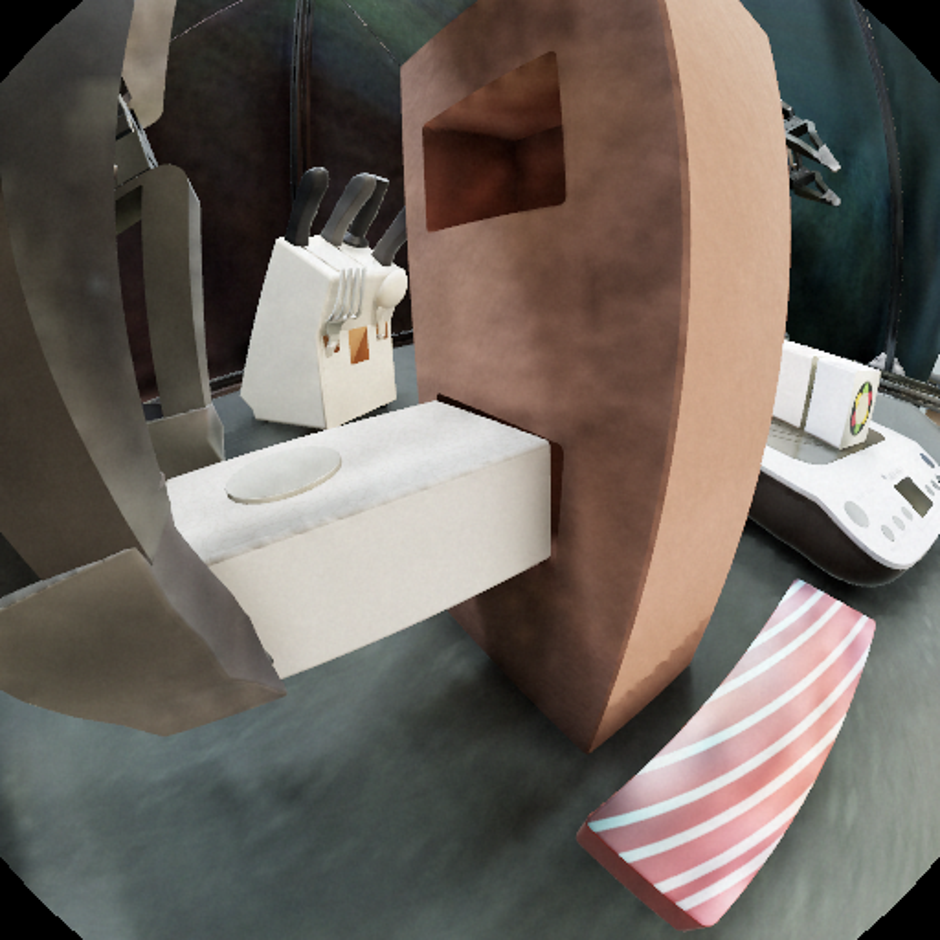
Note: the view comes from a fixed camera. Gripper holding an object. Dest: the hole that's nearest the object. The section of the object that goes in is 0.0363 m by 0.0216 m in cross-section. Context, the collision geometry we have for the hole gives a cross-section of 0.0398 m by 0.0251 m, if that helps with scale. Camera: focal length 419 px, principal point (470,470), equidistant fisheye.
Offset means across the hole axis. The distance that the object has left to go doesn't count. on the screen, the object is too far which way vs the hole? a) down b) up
b

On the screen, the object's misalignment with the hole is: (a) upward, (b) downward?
(a) upward

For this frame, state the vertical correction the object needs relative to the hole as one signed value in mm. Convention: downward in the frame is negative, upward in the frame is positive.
-1 mm

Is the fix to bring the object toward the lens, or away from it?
Away from the lens, 3 mm.

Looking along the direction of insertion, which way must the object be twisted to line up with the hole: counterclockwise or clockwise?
clockwise
